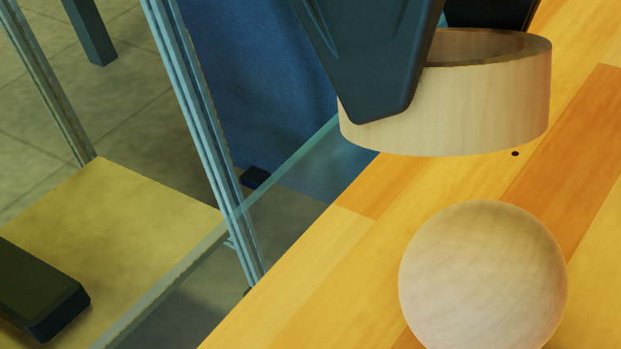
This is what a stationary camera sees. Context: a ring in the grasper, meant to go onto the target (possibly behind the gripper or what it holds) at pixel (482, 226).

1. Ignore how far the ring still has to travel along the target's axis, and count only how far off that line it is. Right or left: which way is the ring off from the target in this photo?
It's off to the left.
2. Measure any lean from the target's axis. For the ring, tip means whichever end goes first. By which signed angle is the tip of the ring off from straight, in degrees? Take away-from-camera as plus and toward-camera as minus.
-22°
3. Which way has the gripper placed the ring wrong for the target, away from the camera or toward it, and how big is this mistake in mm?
Away from the camera, 4.1 mm.
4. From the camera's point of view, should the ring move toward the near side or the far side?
Toward the near side.
